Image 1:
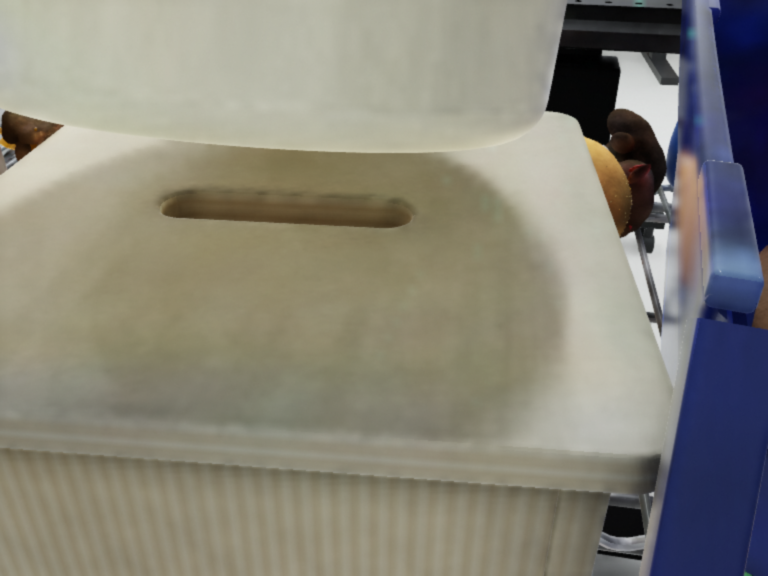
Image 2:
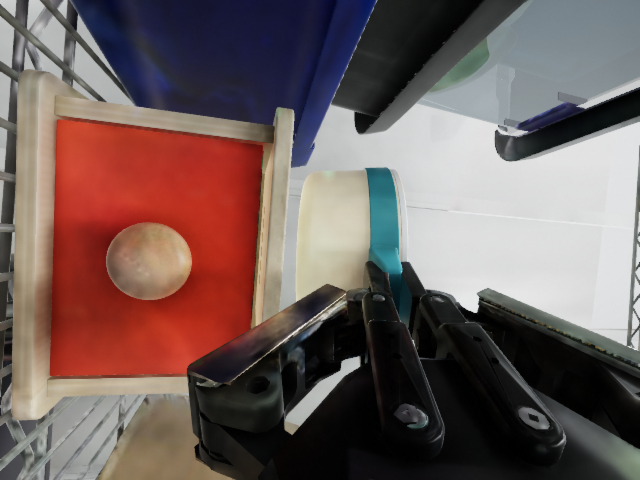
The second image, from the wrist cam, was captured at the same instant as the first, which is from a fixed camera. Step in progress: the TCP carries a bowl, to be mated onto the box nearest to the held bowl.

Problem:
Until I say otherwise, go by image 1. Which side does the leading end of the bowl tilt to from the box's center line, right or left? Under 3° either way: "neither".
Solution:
Left
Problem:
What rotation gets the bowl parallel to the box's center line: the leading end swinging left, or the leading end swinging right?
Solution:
Right
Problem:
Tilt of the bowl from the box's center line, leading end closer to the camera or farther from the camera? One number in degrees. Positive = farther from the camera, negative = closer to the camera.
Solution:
-13
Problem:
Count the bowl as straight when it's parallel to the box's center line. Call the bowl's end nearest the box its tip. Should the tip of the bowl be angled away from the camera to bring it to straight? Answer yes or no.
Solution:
yes
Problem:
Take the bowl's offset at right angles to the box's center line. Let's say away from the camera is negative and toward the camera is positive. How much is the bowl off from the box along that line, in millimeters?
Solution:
-1.4 mm
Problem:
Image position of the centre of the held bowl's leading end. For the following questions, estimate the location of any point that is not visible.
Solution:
(265, 113)
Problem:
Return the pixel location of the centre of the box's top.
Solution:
(286, 206)
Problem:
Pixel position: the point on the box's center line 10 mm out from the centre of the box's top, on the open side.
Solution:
(283, 166)
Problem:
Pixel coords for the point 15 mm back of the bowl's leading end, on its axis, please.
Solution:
(268, 42)
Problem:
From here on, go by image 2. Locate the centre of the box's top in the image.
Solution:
(273, 248)
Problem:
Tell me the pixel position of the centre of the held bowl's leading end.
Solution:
(304, 255)
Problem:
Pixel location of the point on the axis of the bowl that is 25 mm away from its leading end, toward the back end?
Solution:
(338, 256)
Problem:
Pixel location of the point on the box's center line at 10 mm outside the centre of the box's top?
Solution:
(287, 249)
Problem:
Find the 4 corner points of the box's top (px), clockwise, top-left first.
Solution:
(296, 103), (271, 418), (262, 319), (274, 158)
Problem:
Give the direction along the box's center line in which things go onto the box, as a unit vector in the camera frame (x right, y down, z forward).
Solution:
[-0.98, -0.07, -0.21]
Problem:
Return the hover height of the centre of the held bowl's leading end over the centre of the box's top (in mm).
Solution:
21.9
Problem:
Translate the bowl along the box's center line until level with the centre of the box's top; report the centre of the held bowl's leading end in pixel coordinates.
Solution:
(273, 253)
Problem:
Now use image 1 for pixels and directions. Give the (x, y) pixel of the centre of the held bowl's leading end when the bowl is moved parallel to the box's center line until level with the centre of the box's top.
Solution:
(273, 204)
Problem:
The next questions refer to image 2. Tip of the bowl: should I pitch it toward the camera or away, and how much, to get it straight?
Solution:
Toward, 14°
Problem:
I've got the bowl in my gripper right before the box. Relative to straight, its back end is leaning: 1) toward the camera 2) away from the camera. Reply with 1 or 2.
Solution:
1
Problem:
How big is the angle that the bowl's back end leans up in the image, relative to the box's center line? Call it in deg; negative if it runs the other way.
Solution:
2
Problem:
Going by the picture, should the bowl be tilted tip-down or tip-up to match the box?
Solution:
tip-up
